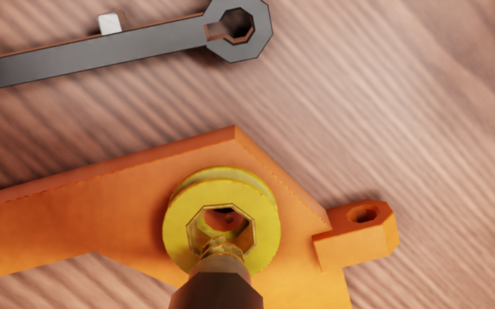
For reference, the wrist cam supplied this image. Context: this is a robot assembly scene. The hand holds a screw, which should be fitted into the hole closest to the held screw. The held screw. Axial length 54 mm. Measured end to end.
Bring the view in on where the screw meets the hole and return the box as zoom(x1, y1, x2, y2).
zoom(150, 149, 310, 309)
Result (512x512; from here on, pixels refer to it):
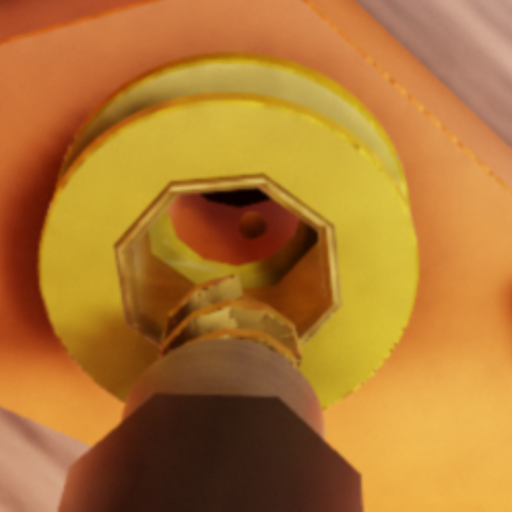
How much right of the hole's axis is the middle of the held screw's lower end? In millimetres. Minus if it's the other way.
0.6
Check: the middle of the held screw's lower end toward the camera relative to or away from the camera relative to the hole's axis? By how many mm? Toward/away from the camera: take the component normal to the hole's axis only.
Away, 4.4 mm
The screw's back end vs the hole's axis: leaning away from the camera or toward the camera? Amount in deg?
Toward, 4°
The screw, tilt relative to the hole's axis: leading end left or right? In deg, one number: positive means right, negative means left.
1
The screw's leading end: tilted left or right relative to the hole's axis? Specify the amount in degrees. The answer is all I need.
Right, 1°
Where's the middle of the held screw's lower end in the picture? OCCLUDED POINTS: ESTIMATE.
(232, 332)
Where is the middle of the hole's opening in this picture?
(228, 277)
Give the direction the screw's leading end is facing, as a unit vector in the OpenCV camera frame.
[-0.01, -0.28, 0.96]
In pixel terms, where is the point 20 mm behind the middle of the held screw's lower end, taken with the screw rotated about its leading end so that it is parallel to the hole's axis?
(224, 476)
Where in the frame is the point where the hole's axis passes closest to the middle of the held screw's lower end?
(228, 289)
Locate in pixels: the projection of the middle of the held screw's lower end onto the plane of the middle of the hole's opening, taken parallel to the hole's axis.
(232, 320)
